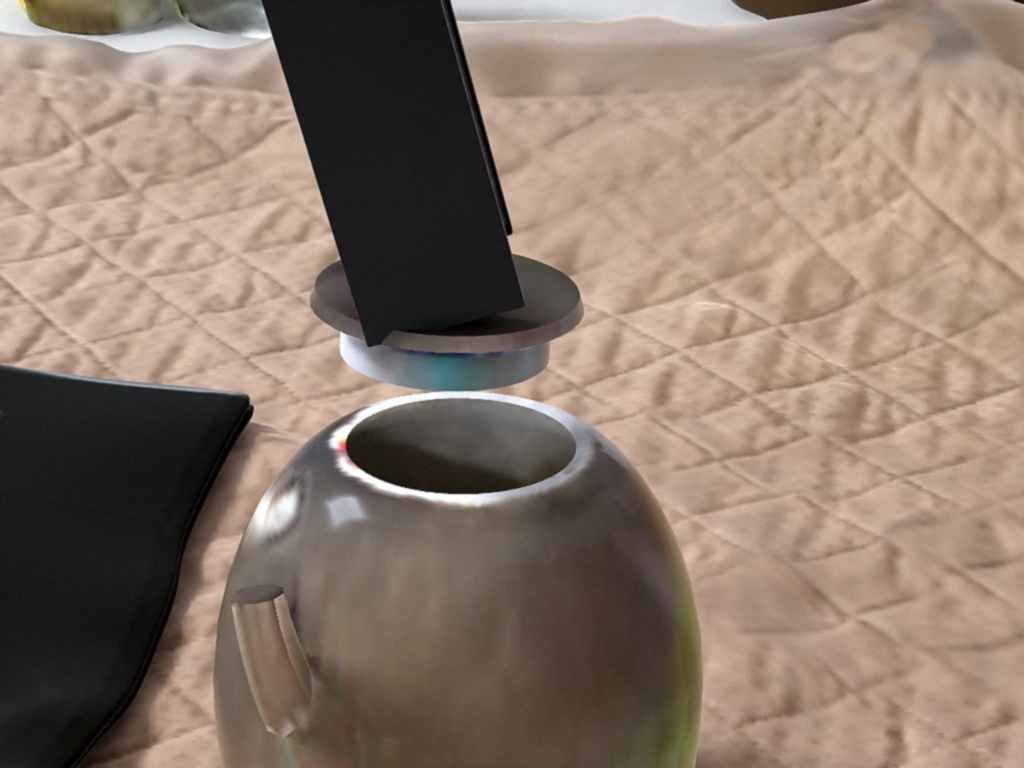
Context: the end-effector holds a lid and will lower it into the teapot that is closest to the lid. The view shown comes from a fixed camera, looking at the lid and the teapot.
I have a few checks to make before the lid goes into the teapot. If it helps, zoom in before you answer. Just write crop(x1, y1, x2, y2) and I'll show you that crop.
crop(130, 190, 630, 690)
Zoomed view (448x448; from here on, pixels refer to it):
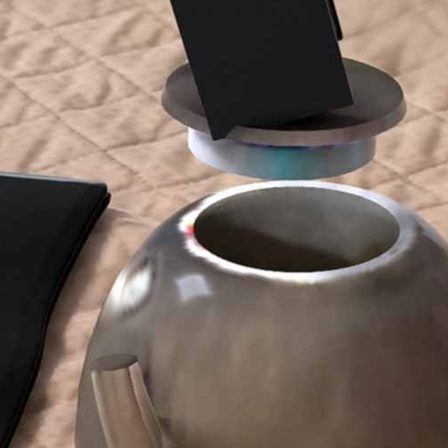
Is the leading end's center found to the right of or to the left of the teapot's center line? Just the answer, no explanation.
Left
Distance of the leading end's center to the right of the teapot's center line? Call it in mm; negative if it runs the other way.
-3
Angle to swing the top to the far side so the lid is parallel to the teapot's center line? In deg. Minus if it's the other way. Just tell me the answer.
-2
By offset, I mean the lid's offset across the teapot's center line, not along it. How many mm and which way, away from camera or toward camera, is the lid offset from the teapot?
3 mm toward the camera.
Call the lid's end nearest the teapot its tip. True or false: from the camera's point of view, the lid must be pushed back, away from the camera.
True
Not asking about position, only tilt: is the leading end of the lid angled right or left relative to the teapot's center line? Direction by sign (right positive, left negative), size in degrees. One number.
-2
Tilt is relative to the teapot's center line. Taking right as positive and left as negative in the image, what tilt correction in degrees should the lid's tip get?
2°
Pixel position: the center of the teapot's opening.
[296, 228]
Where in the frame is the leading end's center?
[282, 145]
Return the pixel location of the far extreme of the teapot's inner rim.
[296, 186]
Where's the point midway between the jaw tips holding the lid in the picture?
[278, 79]
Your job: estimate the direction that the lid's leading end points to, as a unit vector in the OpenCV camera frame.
[-0.05, 0.93, 0.37]
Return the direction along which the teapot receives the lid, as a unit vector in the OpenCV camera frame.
[-0.02, 0.92, 0.40]
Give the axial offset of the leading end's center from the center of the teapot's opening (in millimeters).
18
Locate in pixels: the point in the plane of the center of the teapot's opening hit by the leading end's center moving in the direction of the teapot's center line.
[281, 234]
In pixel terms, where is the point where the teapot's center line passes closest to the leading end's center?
[297, 139]
